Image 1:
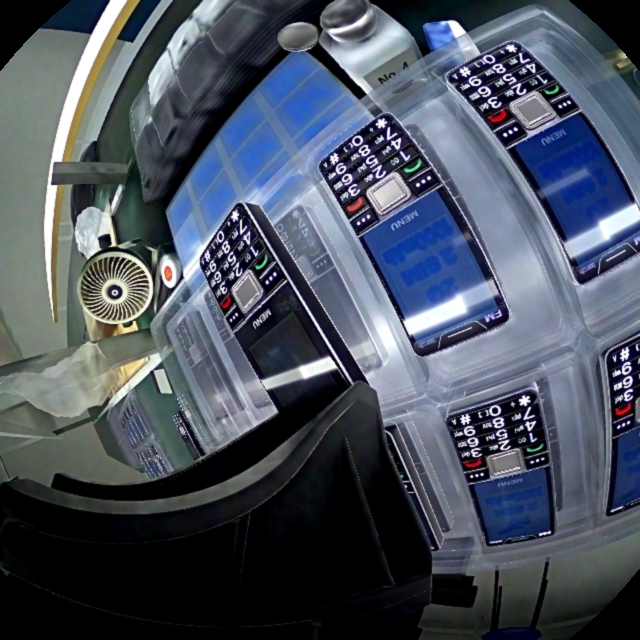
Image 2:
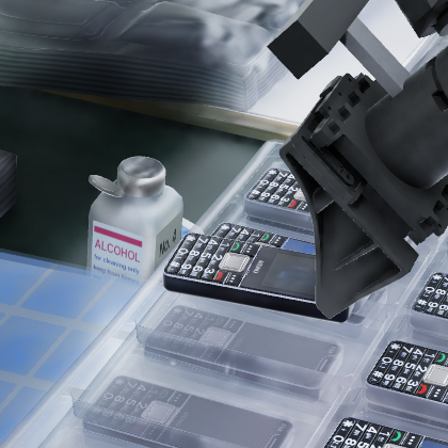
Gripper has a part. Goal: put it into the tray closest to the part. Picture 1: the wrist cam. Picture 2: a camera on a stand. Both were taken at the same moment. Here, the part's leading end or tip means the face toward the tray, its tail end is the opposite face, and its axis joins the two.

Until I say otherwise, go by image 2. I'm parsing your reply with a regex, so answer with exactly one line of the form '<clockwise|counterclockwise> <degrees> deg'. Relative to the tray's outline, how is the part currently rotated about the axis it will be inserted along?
counterclockwise 6 deg

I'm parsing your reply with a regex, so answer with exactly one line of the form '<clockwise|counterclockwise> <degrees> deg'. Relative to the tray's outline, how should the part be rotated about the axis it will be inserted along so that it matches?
clockwise 6 deg
